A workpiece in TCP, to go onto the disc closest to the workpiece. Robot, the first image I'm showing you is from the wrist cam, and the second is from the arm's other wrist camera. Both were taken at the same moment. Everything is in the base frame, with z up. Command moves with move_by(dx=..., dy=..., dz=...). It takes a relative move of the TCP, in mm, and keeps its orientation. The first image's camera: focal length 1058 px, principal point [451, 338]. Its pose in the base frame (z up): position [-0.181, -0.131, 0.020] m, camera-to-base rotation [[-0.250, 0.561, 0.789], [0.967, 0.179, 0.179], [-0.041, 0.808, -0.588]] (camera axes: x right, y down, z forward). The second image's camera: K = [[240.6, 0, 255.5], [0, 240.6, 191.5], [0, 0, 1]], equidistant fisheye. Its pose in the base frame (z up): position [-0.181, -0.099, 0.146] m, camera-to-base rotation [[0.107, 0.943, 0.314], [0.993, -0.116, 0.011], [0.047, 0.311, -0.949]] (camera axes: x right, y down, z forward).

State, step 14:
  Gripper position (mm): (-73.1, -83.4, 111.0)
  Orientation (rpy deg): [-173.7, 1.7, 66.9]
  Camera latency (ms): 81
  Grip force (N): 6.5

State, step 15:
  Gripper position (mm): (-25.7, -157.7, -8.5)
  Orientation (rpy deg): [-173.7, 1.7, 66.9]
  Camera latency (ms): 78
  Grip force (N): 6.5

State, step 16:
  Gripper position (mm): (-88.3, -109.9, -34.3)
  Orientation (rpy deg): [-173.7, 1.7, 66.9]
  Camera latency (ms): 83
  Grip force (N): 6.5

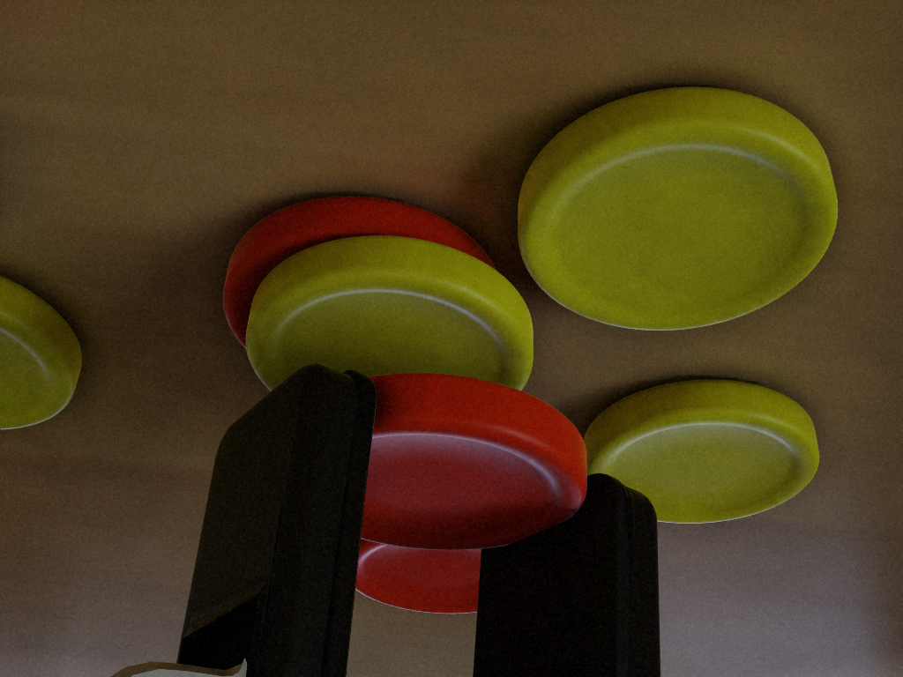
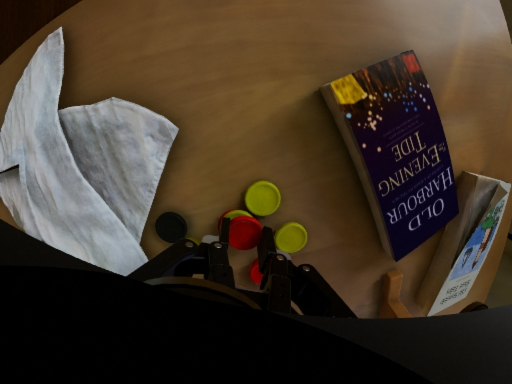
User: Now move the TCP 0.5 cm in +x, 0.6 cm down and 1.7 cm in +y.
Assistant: move_by(dx=5.0, dy=17.0, dz=-6.0)
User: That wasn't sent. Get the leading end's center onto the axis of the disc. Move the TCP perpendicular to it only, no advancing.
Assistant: move_by(dx=1.4, dy=-5.3, dz=0.0)
